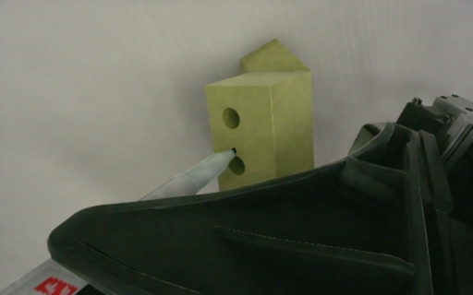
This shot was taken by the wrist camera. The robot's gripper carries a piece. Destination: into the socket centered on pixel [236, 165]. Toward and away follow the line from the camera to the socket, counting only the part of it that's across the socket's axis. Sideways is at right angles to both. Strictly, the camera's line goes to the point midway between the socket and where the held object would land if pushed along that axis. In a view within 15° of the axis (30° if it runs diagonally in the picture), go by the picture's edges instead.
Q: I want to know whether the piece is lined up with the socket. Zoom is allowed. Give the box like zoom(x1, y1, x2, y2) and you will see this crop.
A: zoom(170, 90, 270, 190)
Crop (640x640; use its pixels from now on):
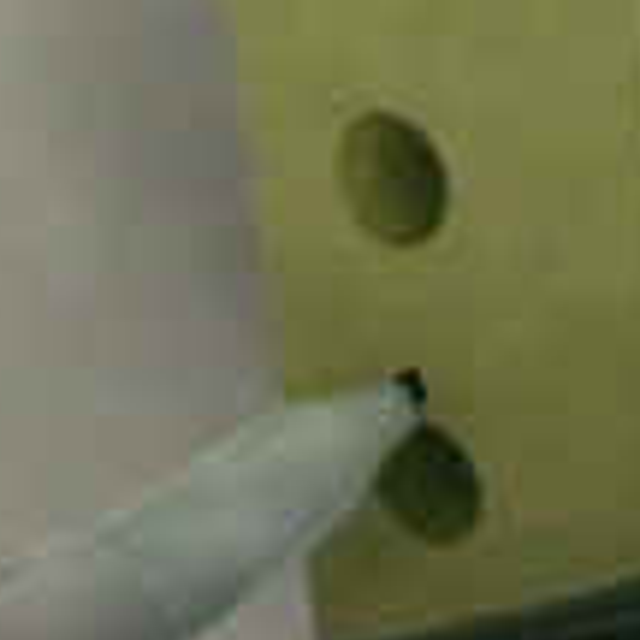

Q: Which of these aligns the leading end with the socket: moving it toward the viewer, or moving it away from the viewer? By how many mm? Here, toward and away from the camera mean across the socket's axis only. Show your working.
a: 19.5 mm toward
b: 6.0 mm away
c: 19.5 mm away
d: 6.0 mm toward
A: Leading end at (419, 384), socket at (426, 483)
Gap along the axis ≈ 2.0 mm
Pushed straight in, it lands at (436, 374)
Its miss has a component of 64.1 px toward the viewer
Scale that way ≈ 10.61 px/mm
Offset = 64.1 / 10.61 = 6.0 mm
So: b

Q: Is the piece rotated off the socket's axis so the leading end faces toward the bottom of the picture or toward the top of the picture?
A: up

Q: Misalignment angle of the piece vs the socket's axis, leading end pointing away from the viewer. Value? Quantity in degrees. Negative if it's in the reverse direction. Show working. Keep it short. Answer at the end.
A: Leading end at (419, 384)
30 mm back along its center line: (136, 590)
If it were straight, that would be at (97, 565)
The difference has a component of 18.8 px toward the viewer
At about 10.95 px/mm, that's 18.8 / 10.95 = 1.7 mm
Its tail end leans asin(1.7 / 30) = 3° that way, so its leading end points away from the viewer
So: 3
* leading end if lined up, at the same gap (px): (409, 494)
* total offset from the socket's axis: 8.5 mm
